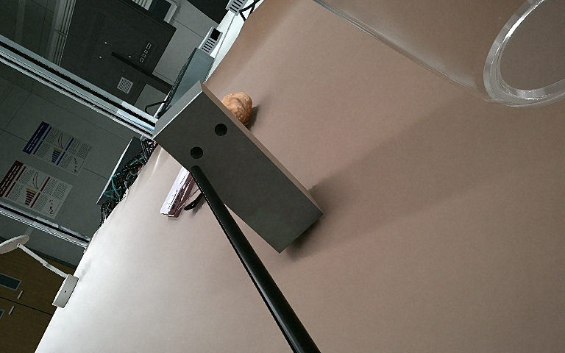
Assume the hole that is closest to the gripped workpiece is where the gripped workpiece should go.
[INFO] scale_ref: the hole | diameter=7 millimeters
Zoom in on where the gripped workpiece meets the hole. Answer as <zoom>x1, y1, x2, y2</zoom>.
<zoom>140, 130, 240, 230</zoom>
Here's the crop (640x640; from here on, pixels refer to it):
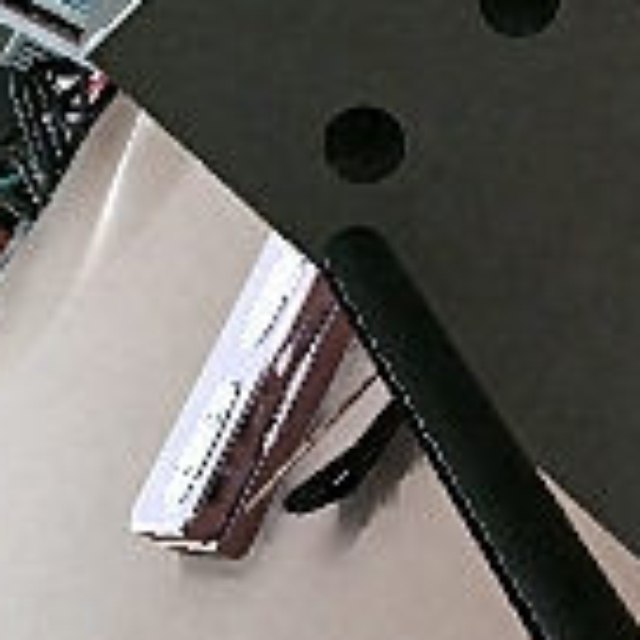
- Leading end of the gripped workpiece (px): (356,261)
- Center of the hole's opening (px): (364,145)
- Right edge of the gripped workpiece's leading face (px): (393,255)
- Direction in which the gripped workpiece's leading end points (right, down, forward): [-0.38, -0.36, 0.86]
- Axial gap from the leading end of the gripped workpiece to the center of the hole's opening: 26.3 mm
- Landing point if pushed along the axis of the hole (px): (349,162)
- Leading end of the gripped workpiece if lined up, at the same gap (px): (373,242)
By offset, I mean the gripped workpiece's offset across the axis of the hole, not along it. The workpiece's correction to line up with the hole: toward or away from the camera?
Toward
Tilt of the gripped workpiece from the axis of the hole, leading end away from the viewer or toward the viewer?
Toward
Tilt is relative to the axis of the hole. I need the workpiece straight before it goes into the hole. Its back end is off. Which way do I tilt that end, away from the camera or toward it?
Toward the camera.
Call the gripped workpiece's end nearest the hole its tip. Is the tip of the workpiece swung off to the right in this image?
No.
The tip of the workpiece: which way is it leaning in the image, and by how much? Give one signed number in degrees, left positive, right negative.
10°
